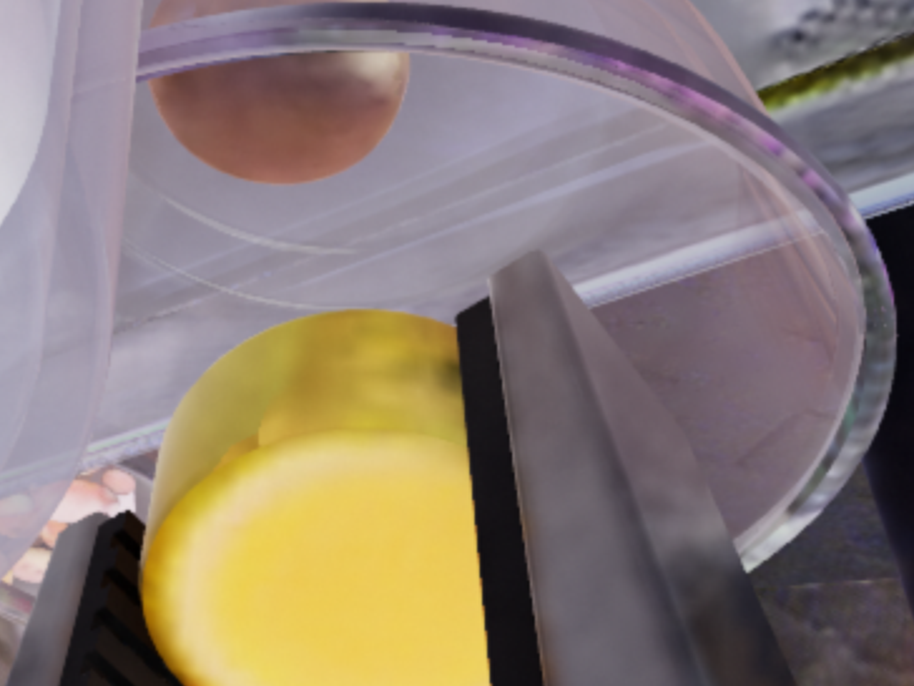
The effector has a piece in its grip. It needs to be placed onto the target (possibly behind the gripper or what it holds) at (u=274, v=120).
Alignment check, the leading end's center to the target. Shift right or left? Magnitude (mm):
Left, 6.3 mm
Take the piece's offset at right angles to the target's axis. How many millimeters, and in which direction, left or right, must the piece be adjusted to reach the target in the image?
6.3 mm, left
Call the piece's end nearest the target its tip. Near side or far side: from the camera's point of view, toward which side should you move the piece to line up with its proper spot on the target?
Near side
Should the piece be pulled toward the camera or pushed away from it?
pulled
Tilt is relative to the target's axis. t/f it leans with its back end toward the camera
true
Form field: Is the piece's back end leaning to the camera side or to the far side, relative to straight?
The back end leans 15° to the camera side.
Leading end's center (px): (354, 471)
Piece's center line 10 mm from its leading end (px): (360, 562)
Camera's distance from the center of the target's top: 12.9 cm
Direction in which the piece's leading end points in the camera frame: [-0.01, -0.53, 0.85]
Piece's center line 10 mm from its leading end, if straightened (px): (359, 584)
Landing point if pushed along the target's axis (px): (344, 185)
